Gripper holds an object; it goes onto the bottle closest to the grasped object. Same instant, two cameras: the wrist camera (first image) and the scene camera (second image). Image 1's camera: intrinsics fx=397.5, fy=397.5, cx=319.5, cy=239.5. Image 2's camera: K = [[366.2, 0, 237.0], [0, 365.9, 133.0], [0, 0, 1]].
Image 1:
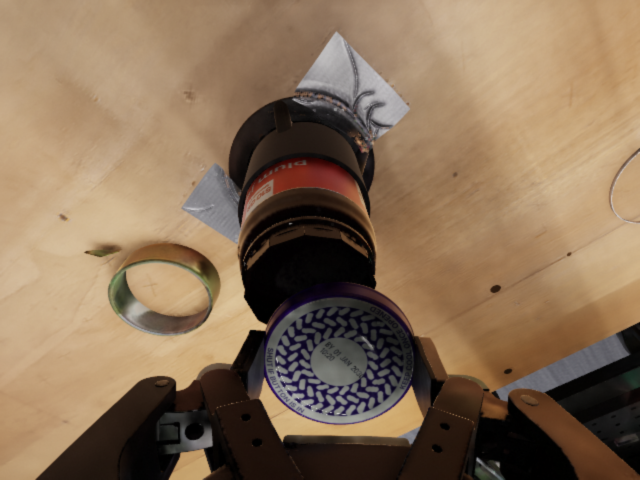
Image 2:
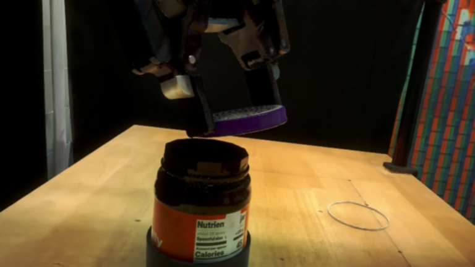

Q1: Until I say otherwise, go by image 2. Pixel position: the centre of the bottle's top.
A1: (206, 149)
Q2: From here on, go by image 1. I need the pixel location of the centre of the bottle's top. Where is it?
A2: (310, 290)
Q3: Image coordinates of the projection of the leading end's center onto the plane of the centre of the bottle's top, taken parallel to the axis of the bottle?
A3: (334, 318)
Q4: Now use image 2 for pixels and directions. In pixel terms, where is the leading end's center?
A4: (239, 126)
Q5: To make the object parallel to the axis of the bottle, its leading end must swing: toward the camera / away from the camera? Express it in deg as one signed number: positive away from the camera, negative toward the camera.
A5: 4.9
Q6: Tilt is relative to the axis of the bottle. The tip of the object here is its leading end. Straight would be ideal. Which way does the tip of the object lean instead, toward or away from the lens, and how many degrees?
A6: Toward the lens, 4.9°
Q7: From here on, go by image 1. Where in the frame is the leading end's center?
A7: (338, 350)
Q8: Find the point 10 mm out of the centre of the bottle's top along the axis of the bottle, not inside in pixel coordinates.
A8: (311, 305)
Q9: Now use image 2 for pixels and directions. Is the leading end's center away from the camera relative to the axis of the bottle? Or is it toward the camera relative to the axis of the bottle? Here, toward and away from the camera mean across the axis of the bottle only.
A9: Toward
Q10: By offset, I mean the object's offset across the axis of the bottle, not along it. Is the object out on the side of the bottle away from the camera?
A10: No
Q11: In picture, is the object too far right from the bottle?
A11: Yes
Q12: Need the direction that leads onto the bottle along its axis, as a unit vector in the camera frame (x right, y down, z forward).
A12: [-0.11, 0.97, 0.23]
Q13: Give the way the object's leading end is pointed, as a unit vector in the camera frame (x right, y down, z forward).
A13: [0.16, 0.98, 0.15]
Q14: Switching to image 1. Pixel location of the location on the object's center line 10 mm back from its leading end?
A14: (338, 364)
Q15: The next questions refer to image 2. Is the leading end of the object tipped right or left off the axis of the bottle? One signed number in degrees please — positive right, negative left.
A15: 15.2
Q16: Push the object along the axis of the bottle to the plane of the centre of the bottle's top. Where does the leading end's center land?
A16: (236, 153)
